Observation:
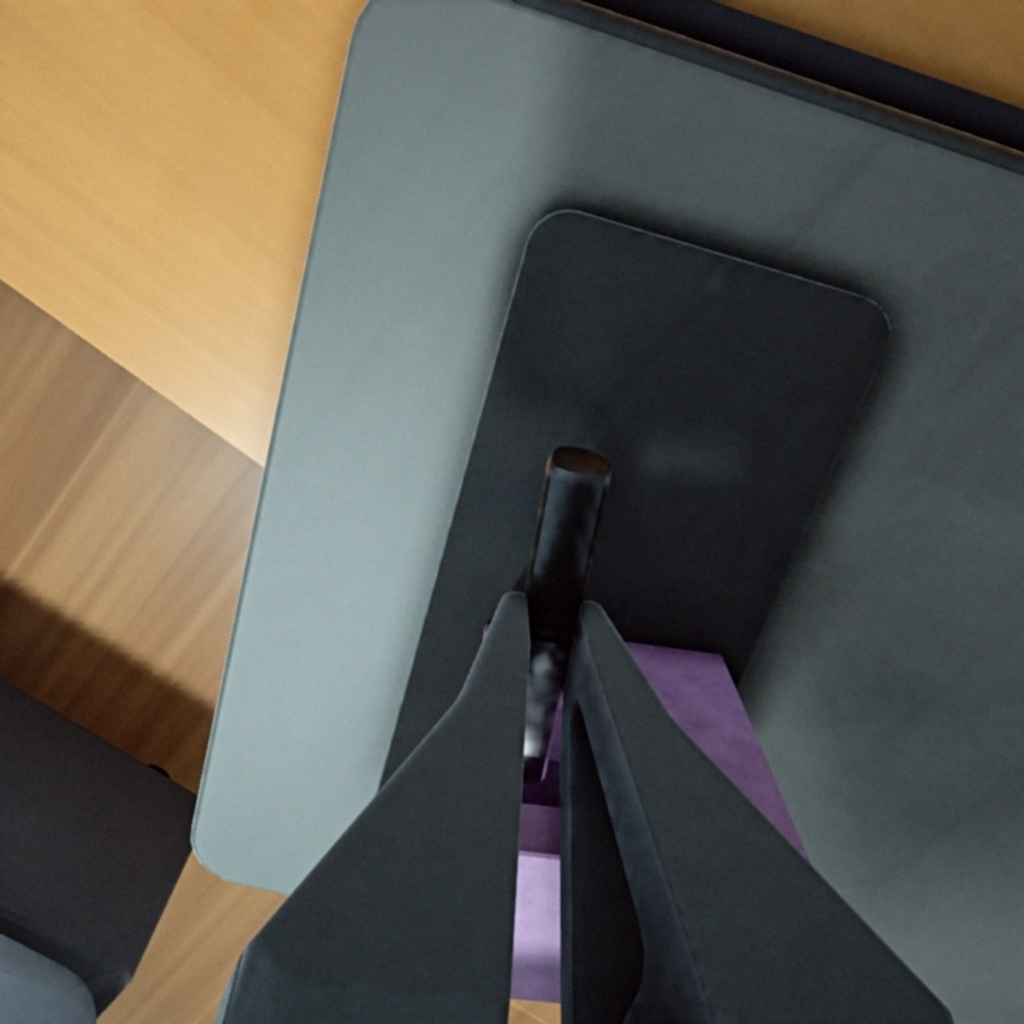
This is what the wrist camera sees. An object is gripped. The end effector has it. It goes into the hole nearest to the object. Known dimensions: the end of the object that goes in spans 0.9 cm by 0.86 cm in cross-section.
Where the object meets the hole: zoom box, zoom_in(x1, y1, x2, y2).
zoom_in(370, 600, 660, 890)
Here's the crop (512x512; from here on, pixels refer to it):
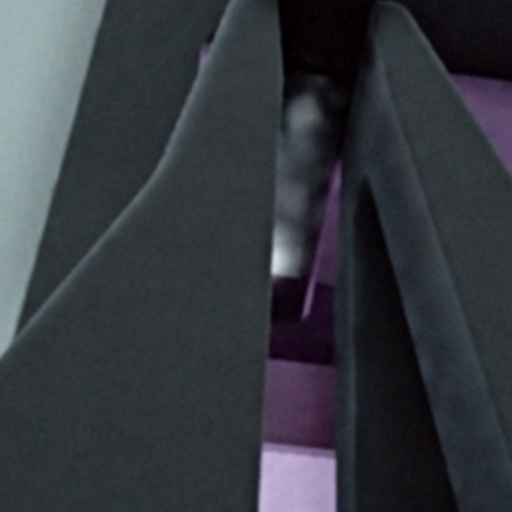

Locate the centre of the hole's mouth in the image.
(298, 320)

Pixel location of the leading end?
(266, 292)

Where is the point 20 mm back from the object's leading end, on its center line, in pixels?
(296, 141)

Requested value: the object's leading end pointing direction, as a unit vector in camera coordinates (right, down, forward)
[-0.13, 0.85, 0.51]

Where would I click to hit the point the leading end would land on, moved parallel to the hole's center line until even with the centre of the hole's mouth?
(264, 302)

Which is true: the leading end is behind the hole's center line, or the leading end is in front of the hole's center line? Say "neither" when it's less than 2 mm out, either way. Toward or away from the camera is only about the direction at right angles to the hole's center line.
neither

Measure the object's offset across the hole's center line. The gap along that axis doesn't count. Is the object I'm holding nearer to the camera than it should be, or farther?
It's farther than it should be.

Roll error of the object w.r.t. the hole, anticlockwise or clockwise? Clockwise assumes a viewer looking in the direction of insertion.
Clockwise

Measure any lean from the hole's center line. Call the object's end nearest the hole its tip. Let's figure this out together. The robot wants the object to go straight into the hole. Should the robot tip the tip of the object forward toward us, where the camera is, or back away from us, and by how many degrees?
Forward toward us, 8.7 degrees.

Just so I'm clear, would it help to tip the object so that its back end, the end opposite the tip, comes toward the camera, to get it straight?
No
